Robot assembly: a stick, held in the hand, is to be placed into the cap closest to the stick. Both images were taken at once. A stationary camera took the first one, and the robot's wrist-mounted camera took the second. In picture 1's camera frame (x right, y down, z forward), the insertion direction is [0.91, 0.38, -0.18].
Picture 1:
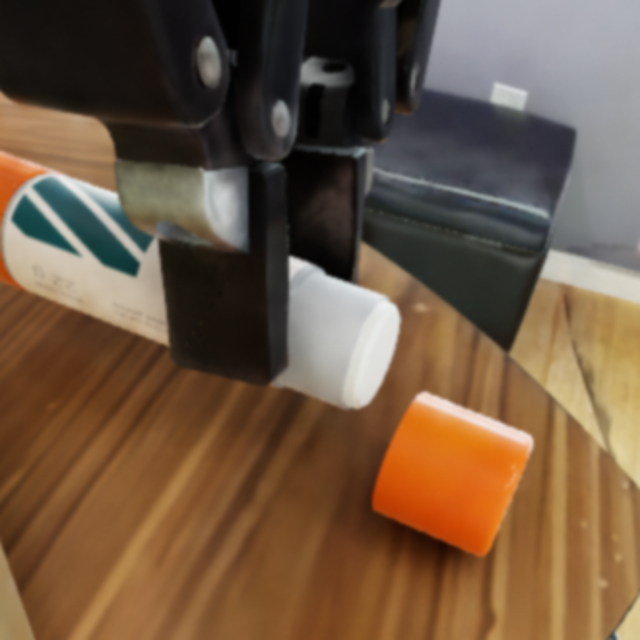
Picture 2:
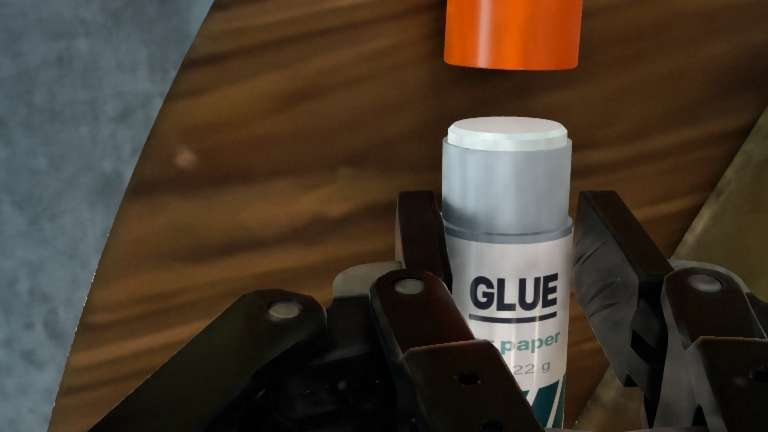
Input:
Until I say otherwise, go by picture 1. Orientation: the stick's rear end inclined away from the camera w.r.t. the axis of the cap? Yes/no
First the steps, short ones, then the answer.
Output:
Leading end at (381, 359)
50 mm back along its center line: (170, 280)
If it were straight, that would be at (175, 277)
The difference has a component of 4.2 px toward the camera
At about 2.71 px/mm, that's 4.2 / 2.71 = 1.5 mm
Its rear end leans asin(1.5 / 50) = 2° that way, so its leading end points away from the camera
Answer: No
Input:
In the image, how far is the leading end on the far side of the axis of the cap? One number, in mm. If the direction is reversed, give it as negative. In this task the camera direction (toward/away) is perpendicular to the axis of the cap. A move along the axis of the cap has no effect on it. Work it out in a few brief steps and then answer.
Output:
Picture 1: leading end at (381, 359), cap at (399, 451)
Picture 2: leading end at (507, 123), cap at (510, 63)
Let g be the gap along the axis, d the offset away from picture 1's camera, and s the offset downward in picture 1
s ≈ -16.4 mm
In picture 1 it looks 10.8 mm out along the axis: 0.99 g - 0.17 d - 0.01 s = 10.8
In picture 2 it looks 0.2 mm across the axis (right is positive): -0.95 d + 0.32 s = 0.2
Solving: g = 9.8 mm, d = -5.7 mm
Answer: -5.7
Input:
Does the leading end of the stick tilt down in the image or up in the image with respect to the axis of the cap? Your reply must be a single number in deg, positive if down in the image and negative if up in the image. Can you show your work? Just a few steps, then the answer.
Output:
Leading end at (381, 359)
50 mm back along its center line: (170, 280)
If it were straight, that would be at (175, 277)
The difference has a component of 4.7 px down in the image
At about 4.6 px/mm, that's 4.7 / 4.6 = 1.0 mm
Its rear end leans asin(1.0 / 50) = 1° that way, so its leading end points up in the image
Answer: -1
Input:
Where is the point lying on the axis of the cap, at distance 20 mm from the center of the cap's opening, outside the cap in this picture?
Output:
(316, 416)
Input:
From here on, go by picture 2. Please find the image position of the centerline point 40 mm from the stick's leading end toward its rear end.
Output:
(501, 320)
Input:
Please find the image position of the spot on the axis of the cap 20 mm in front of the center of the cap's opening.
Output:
(504, 159)
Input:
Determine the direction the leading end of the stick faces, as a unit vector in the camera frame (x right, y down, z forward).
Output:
[-0.01, -0.97, -0.26]
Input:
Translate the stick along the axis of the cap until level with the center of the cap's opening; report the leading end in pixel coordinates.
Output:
(510, 71)
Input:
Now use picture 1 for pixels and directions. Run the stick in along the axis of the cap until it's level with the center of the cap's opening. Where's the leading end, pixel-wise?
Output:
(425, 377)
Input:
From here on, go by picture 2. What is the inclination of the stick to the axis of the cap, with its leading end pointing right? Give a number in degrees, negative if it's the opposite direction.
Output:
-2
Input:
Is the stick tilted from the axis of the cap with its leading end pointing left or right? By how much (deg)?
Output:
Left, 2°
